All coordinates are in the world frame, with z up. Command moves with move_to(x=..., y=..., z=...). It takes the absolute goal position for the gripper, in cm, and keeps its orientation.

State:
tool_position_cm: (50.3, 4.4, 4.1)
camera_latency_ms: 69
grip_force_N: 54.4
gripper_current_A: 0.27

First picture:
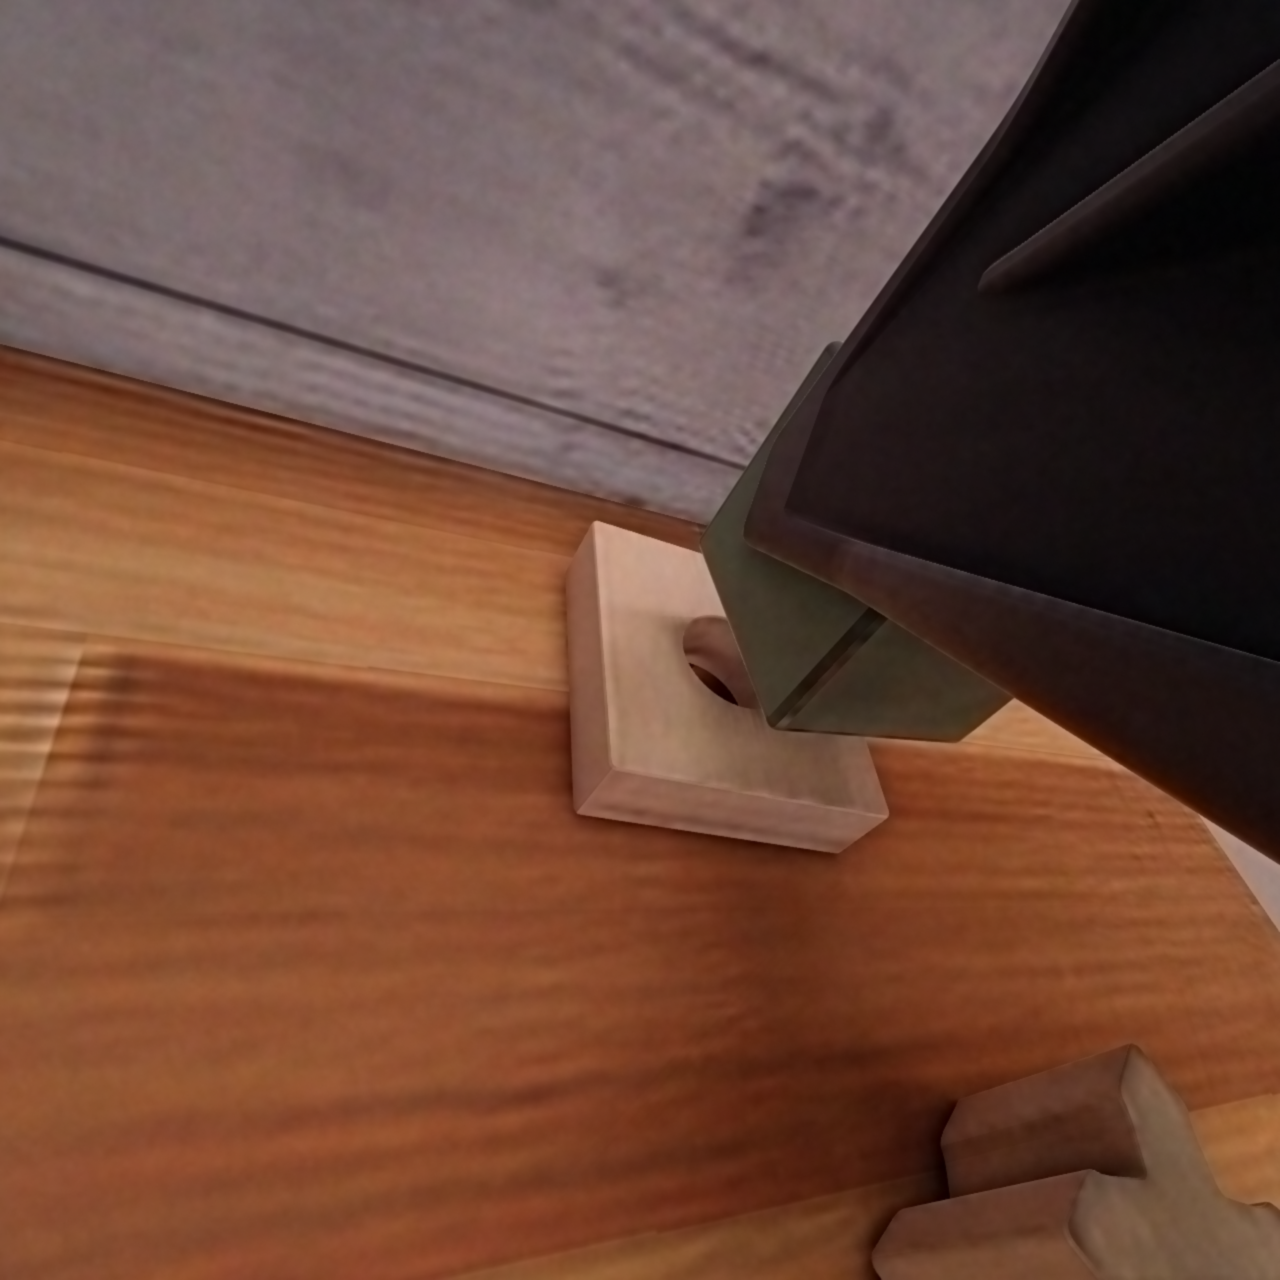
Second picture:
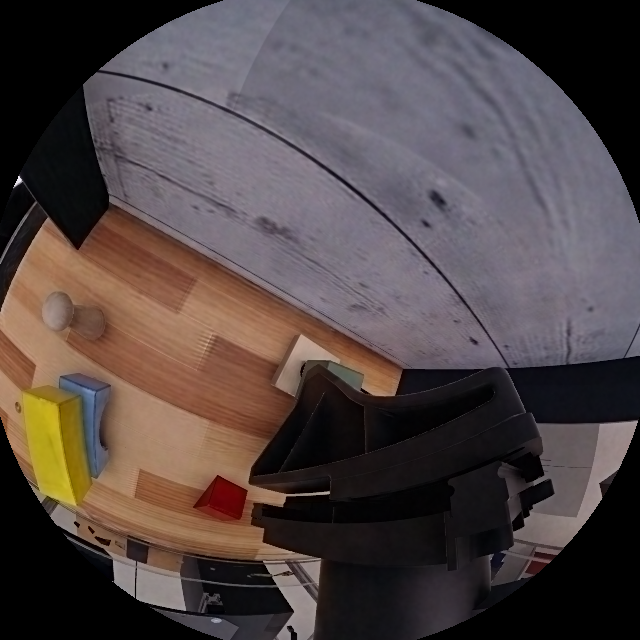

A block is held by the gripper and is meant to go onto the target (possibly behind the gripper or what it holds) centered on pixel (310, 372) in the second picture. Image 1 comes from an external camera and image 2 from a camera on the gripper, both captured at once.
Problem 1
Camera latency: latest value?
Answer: 69 ms
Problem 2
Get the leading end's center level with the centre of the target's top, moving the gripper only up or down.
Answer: move_to(x=50.3, y=4.4, z=2.6)
